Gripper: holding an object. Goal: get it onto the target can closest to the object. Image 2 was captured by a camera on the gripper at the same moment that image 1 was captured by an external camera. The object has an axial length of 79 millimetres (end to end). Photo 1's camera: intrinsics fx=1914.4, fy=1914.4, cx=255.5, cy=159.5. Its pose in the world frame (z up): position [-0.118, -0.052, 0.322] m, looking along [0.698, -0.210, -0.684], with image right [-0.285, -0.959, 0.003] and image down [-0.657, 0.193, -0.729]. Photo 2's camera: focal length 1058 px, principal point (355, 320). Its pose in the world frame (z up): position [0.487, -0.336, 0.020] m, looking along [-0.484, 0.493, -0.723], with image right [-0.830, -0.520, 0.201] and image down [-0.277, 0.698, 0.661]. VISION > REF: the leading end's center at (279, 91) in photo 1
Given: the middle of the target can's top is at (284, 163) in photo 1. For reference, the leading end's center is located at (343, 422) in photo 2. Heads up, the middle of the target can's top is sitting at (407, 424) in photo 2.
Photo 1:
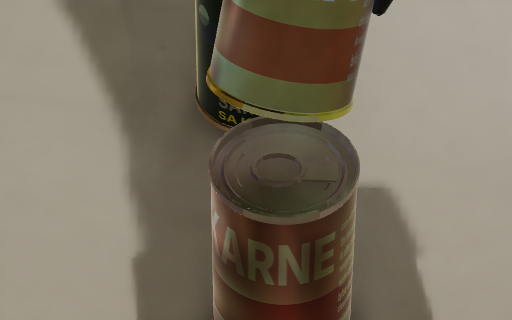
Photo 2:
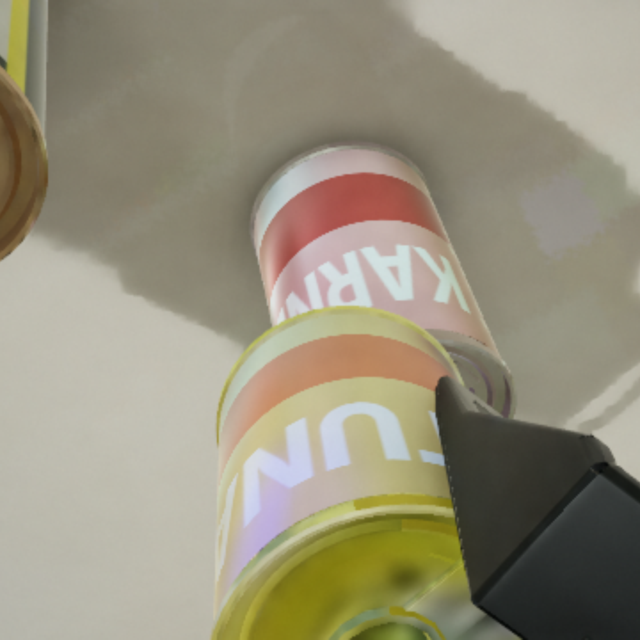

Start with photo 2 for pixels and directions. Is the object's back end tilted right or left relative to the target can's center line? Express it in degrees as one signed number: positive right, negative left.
-1
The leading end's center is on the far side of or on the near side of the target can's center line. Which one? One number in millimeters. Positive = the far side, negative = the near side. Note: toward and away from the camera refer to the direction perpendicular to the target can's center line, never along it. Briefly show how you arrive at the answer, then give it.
Photo 2: leading end at (343, 422), target can at (407, 424)
Photo 1: leading end at (279, 91), target can at (284, 163)
Let g be the gap along the axis, d the offset away from photo 2's camera, and s the offset to the right in photo 2
s ≈ -13.7 mm
In photo 2 it looks -4.6 mm out along the axis: 0.76 g + 0.64 d + 0.02 s = -4.6
In photo 1 it looks 25.7 mm out along the axis: 0.73 g - 0.6 d - 0.33 s = 25.7
Solving: g = 11.9 mm, d = -20.9 mm
Answer: -20.9
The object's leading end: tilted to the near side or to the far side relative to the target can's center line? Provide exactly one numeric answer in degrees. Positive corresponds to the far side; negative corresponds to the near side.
21
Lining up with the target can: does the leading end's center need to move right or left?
right
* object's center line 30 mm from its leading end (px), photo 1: (294, 13)
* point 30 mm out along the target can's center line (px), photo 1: (285, 99)
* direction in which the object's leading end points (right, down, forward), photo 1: [-0.17, 0.90, 0.40]
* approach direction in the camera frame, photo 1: [0.00, 0.73, 0.68]
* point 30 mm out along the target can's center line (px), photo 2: (440, 526)
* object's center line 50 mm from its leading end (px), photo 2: (369, 557)
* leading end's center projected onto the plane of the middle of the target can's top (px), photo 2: (332, 382)
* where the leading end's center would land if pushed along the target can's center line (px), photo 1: (279, 116)
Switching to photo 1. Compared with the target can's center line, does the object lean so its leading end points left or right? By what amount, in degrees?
left, 9°
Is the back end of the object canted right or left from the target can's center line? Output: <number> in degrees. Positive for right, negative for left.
9
